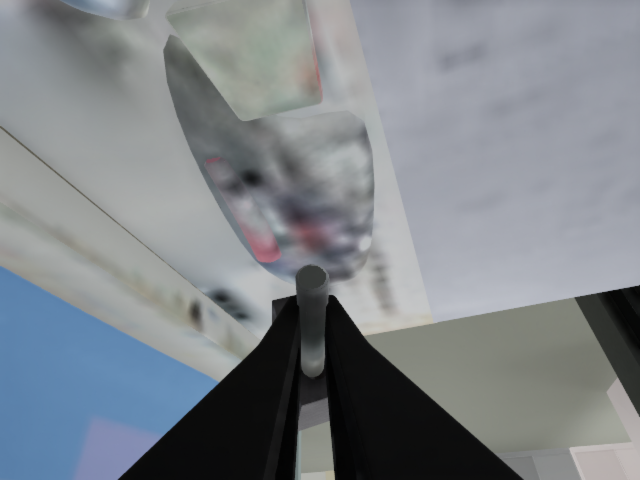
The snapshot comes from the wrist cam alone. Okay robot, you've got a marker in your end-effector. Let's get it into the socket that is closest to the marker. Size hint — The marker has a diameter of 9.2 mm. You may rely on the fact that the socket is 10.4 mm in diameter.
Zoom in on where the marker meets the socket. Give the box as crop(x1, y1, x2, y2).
crop(270, 300, 370, 400)
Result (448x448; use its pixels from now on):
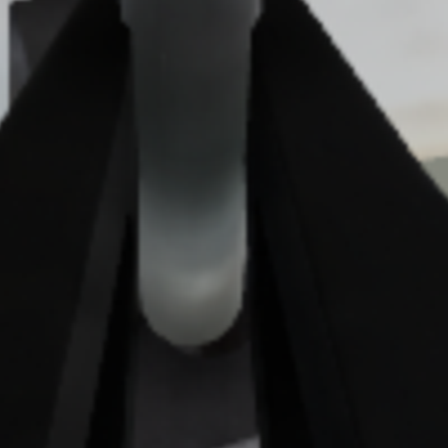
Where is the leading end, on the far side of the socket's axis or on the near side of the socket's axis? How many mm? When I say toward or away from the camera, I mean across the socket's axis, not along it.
near side, 0.5 mm
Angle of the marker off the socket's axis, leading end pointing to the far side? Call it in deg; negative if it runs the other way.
2
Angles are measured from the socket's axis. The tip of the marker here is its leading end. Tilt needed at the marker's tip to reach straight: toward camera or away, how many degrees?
Toward, 2°
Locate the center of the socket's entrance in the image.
[207, 299]
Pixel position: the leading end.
[190, 298]
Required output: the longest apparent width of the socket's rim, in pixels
115 px
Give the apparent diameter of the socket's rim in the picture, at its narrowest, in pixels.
110 px
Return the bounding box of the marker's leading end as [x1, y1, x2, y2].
[141, 248, 240, 350]
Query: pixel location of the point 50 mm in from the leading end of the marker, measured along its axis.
[190, 23]
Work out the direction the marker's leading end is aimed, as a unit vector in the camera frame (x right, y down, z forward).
[-0.01, 0.64, 0.77]
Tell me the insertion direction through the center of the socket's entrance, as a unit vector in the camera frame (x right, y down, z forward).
[-0.10, 0.64, 0.76]
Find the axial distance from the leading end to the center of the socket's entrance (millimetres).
0.6 mm
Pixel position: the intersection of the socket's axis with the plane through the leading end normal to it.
[208, 297]
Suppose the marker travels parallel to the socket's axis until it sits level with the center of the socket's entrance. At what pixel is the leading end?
[190, 300]
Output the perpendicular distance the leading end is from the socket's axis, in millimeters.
1.6 mm
